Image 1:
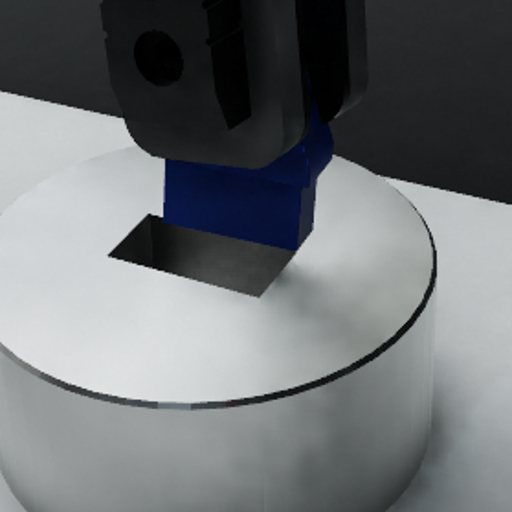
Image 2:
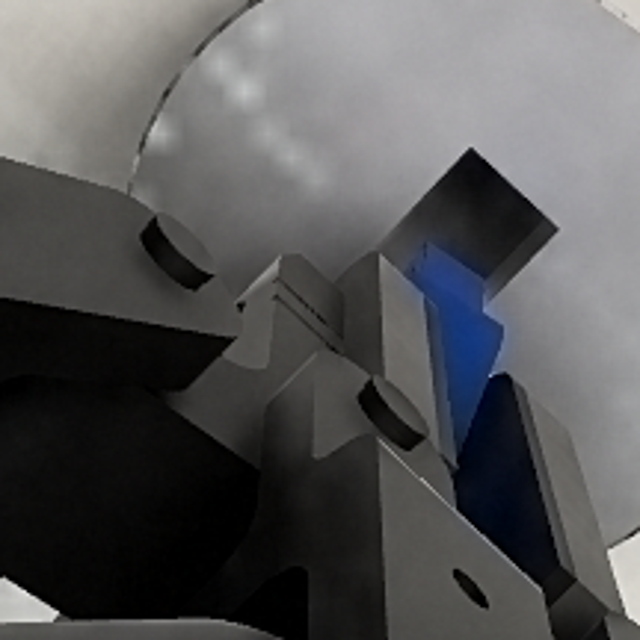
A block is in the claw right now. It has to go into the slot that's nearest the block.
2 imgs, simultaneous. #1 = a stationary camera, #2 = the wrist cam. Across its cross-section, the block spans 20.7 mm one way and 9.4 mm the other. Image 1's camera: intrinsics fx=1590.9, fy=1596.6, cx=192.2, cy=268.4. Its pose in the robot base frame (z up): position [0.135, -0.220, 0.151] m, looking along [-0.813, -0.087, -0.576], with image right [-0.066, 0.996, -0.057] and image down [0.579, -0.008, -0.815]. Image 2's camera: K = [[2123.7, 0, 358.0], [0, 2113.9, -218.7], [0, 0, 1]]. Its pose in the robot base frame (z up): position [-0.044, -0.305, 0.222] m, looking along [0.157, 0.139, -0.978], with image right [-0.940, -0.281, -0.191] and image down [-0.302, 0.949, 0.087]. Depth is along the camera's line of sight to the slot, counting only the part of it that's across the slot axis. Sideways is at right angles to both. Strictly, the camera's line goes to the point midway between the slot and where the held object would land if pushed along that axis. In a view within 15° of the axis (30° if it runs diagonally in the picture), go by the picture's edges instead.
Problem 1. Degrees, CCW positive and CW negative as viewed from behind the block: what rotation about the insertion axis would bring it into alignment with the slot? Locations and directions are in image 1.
-6.8°
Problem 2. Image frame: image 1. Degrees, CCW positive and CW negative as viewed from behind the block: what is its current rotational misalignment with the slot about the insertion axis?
6.8°
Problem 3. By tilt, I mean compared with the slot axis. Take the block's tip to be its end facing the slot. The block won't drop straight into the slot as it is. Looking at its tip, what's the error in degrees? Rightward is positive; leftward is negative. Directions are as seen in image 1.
-5.3°
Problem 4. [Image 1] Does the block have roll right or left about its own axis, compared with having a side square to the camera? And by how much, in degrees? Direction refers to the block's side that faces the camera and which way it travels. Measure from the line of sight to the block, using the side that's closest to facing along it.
left, 19.1°
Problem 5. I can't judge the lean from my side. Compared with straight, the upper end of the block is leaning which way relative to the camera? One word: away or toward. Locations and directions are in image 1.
away
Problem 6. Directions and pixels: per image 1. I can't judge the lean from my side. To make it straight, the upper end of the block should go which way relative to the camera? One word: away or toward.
toward
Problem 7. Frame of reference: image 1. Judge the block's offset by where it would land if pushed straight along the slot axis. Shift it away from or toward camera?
Away
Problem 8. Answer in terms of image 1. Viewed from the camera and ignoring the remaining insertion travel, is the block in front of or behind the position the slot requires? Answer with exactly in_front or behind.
in_front
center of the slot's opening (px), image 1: (201, 254)
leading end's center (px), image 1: (237, 226)
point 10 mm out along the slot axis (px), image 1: (197, 188)
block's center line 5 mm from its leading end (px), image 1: (239, 190)
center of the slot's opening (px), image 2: (434, 271)
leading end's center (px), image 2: (400, 335)
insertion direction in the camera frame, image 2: [0.19, -0.09, 0.98]
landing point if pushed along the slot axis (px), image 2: (409, 317)
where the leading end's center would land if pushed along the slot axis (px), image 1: (239, 257)
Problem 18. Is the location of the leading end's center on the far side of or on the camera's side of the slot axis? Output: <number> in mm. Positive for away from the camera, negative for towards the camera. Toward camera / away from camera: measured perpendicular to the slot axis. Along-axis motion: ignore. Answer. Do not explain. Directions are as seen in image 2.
5.0
